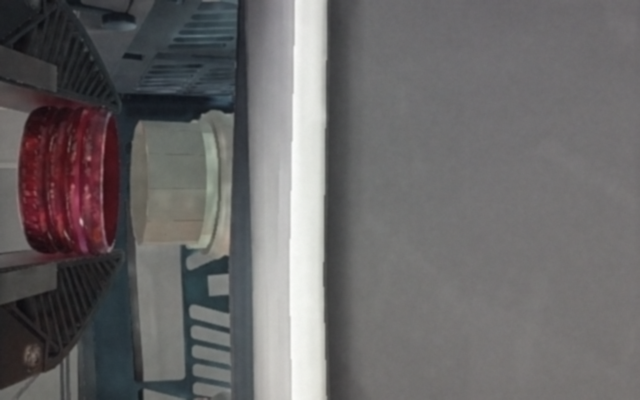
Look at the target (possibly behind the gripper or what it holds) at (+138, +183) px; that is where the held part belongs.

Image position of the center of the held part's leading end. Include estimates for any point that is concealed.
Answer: [112, 181]

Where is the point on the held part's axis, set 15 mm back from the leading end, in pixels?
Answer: [51, 180]

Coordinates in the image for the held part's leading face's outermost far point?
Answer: [120, 181]

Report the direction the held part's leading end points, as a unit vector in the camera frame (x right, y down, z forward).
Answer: [0.98, 0.01, 0.19]

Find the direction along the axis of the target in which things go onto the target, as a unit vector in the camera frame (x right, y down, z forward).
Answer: [0.91, 0.00, 0.41]

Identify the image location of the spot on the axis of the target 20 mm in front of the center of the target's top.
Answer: [57, 182]

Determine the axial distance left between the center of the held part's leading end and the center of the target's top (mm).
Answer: 7 mm

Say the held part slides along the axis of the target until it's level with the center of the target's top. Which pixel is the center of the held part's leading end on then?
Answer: [138, 181]

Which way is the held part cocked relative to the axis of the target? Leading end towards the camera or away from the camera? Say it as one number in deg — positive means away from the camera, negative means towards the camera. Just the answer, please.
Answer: -13

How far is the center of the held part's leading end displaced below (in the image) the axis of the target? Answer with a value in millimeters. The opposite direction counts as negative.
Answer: 0

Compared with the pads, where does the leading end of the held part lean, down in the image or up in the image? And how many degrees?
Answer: 0°
